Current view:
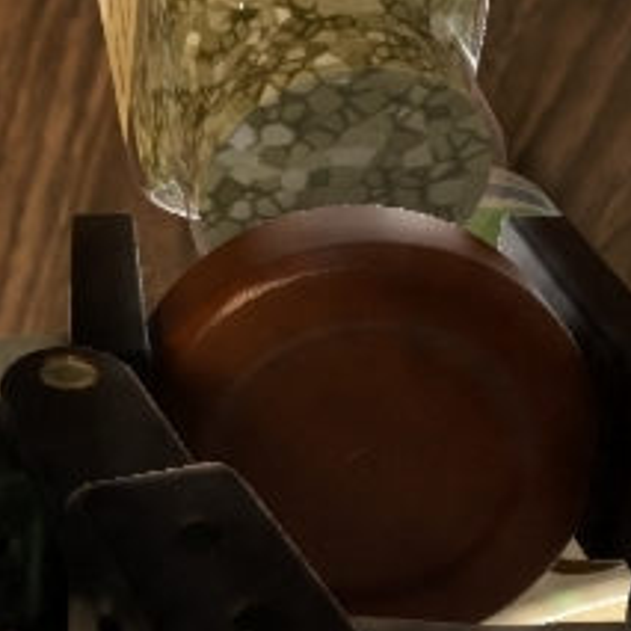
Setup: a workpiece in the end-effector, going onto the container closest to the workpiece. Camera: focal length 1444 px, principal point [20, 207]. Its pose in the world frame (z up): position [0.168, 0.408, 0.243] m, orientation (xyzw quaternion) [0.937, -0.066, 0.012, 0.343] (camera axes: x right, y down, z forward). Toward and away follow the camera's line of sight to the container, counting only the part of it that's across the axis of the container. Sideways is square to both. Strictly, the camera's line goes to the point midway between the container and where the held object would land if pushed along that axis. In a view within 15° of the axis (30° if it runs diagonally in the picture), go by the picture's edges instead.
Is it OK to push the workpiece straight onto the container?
Not yet. Swing the workpiece's rear end 22 degrees away from the camera, pivoting on its leading end. Shift the workpiece 0.0078 m right and 0.0015 m toward the camera. Then push it straight on.
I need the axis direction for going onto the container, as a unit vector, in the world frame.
[0.00, 0.00, -1.00]
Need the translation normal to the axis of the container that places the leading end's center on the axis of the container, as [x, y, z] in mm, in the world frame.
[7.1, 3.5, 0.0]
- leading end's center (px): [343, 409]
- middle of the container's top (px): [346, 195]
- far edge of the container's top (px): [380, 301]
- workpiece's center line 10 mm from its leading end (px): [360, 458]
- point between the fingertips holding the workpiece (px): [304, 285]
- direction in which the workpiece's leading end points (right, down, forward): [0.04, -0.33, 0.94]
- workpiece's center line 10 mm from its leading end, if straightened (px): [367, 487]
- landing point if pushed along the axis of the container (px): [285, 226]
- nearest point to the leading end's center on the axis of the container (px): [414, 377]
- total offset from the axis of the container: 0.0079 m
